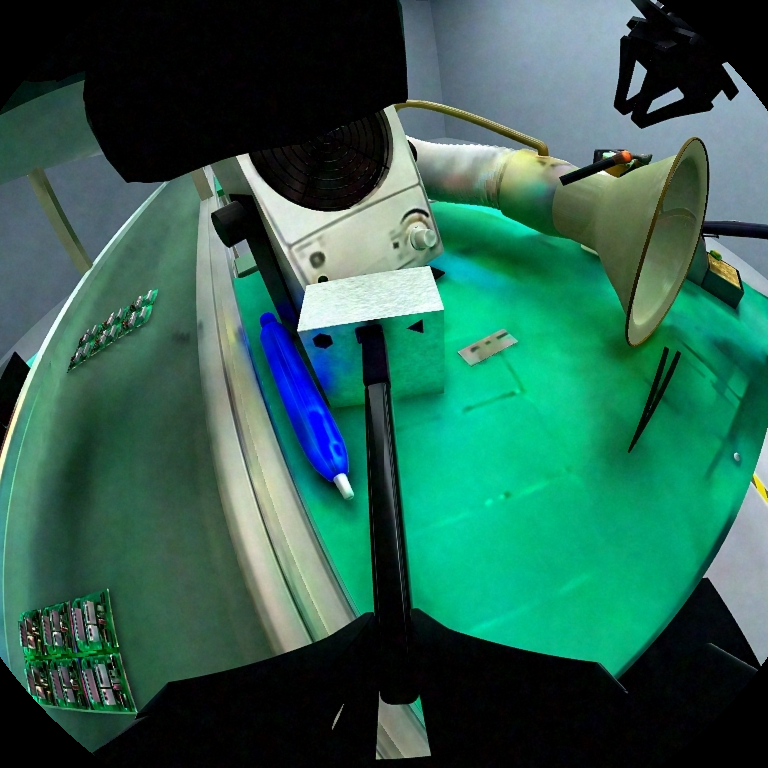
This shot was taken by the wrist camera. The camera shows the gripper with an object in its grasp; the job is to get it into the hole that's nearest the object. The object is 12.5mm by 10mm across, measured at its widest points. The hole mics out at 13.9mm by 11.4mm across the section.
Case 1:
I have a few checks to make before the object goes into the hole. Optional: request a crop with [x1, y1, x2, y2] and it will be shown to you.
[320, 300, 420, 400]
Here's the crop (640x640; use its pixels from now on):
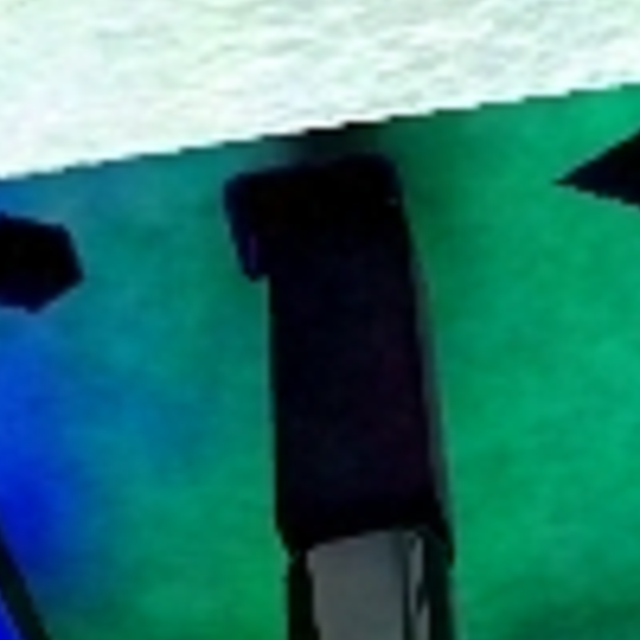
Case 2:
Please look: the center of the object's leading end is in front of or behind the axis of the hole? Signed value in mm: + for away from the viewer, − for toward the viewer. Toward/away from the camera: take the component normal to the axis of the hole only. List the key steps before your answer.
Leading end at [345, 240], hole at [316, 216]
Gap along the axis ≈ 0.9 mm
Pushed straight in, it lands at [345, 233]
Its miss has a component of 18.1 px away from the viewer
Scale that way ≈ 8.39 px/mm
Offset = 18.1 / 8.39 = 2.2 mm
Answer: 2.2
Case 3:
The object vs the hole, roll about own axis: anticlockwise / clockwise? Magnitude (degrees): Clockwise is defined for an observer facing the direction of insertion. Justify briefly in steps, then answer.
Across its leading end, its midline runs from [282, 254] to [408, 225]
Matched to the hole, that would run from [281, 250] to [410, 230]
So it's rolled about 5° anticlockwise
Answer: anticlockwise, 5°
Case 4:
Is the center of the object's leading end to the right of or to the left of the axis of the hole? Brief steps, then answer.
Leading end at [345, 240], hole at [316, 216]
Gap along the axis ≈ 0.9 mm
Pushed straight in, it lands at [345, 233]
Its miss has a component of 27.2 px to the right
Scale that way ≈ 11.32 px/mm
Offset = 27.2 / 11.32 = 2.4 mm
Answer: right
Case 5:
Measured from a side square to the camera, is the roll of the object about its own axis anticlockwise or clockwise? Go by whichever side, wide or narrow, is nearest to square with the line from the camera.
anticlockwise
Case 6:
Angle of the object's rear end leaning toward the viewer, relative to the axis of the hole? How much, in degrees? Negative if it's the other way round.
3
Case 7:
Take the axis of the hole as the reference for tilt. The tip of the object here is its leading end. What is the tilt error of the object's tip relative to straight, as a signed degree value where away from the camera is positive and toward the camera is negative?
+3°
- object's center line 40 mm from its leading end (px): [367, 578]
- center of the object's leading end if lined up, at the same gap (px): [317, 223]
